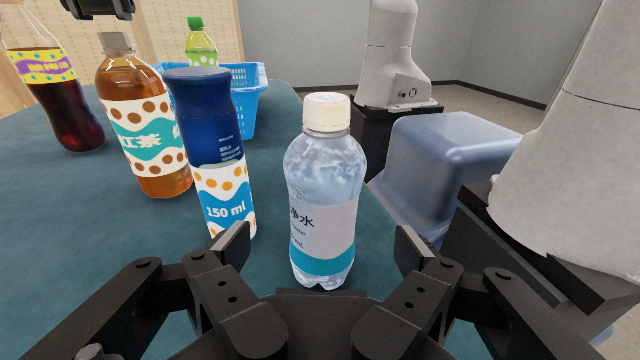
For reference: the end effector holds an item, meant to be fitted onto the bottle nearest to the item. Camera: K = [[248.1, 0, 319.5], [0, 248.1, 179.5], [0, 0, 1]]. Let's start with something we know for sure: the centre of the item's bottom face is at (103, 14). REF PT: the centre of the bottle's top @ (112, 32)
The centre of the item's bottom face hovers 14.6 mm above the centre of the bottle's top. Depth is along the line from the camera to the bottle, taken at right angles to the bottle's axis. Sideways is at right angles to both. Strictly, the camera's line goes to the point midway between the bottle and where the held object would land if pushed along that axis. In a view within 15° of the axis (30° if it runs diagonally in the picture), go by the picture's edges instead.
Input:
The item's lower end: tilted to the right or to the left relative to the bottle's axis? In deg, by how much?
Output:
Right, 2°
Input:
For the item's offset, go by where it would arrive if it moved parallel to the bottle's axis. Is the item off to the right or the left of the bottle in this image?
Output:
The left
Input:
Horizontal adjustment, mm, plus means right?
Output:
1.9 mm
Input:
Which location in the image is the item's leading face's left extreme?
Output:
(83, 14)
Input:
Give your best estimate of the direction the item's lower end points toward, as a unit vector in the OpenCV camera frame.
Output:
[-0.01, 0.82, 0.57]
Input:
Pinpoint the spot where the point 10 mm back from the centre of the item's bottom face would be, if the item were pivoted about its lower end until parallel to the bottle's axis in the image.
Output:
(98, 2)
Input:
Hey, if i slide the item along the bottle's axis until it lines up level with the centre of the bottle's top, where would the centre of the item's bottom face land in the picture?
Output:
(109, 32)
